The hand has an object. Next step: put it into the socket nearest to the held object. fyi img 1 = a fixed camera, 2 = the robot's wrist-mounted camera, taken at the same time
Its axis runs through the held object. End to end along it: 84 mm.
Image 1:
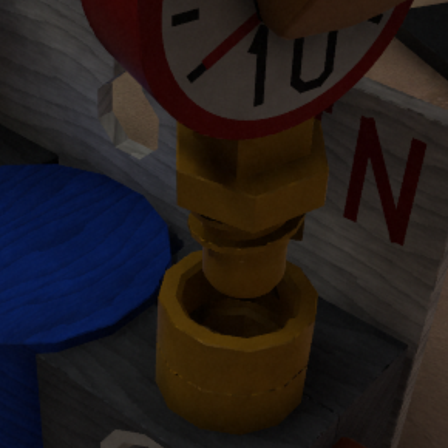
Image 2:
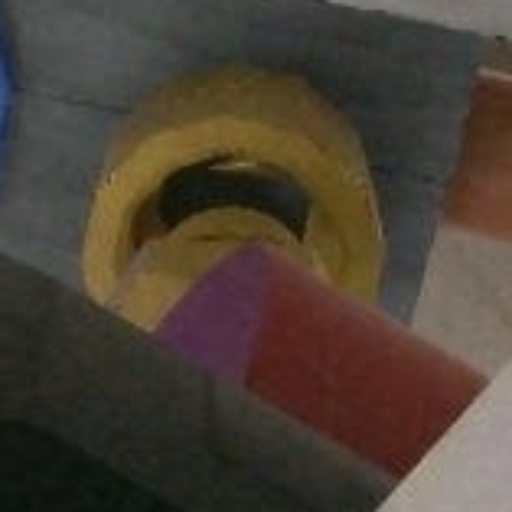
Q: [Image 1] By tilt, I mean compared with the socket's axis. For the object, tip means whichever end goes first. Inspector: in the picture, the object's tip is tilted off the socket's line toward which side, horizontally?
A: Right
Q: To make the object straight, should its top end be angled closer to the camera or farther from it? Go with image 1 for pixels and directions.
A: It should be angled farther from the camera.
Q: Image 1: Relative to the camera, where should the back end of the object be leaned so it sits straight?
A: Away from the camera
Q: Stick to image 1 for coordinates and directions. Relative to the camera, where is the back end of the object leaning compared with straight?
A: Toward the camera
